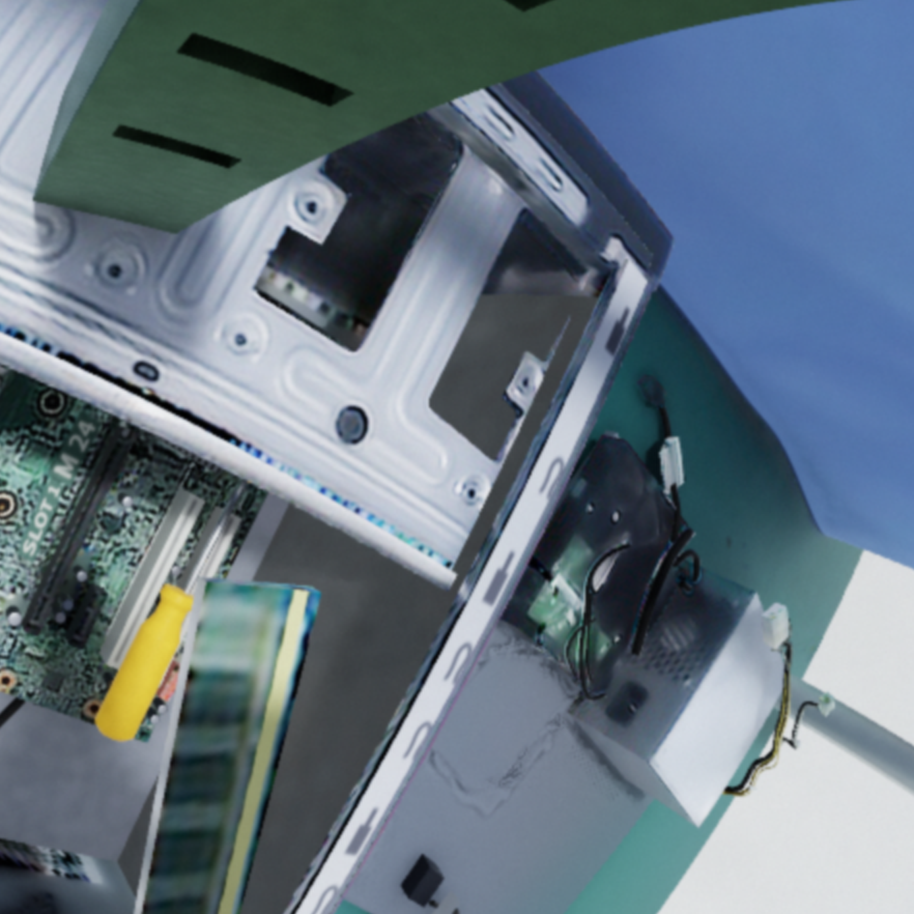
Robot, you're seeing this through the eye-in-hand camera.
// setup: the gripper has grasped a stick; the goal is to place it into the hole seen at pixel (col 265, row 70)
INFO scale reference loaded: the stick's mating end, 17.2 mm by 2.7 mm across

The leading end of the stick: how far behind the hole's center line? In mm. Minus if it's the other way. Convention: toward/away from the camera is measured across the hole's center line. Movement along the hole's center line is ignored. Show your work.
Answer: Leading end at (261, 583), hole at (265, 70)
Gap along the axis ≈ 64.9 mm
Pushed straight in, it lands at (377, 117)
Its miss has a component of 20.3 px away from the viewer
Scale that way ≈ 3.22 px/mm
Offset = 20.3 / 3.22 = 6.3 mm
=> 6.3

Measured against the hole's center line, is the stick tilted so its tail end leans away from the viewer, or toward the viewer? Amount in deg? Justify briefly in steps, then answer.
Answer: If it were straight, the stick would be seen about 101° from end-on
It's seen about 101° from end-on
Its tail end leans 101 - 101 = 0°
=> 0°

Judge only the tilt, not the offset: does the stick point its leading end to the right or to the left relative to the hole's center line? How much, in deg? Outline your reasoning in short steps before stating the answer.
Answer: Leading end at (261, 583)
30 mm back along its center line: (217, 786)
If it were straight, that would be at (212, 785)
The difference has a component of 4.6 px to the right
At about 6.97 px/mm, that's 4.6 / 6.97 = 0.7 mm
Its tail end leans asin(0.7 / 30) = 1° that way, so its leading end points to the left
=> left, 1°

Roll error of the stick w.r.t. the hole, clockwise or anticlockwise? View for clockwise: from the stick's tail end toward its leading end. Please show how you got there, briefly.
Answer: Across its leading end, its midline runs from (202, 577) to (316, 589)
Matched to the hole, that would run from (200, 575) to (318, 590)
So it's rolled about 4° clockwise
=> clockwise

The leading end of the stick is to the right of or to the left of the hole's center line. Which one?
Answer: right

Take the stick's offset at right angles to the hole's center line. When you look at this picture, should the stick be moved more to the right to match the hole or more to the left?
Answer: left

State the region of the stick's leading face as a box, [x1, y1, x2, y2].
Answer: [198, 574, 321, 592]

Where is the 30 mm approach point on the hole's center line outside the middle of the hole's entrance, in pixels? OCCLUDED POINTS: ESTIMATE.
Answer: (208, 286)

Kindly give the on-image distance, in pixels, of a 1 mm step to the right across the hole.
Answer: 8.4

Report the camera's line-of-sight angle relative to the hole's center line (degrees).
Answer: 63°

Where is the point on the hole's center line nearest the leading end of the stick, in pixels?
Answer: (144, 567)

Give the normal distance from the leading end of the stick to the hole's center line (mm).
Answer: 16.0 mm
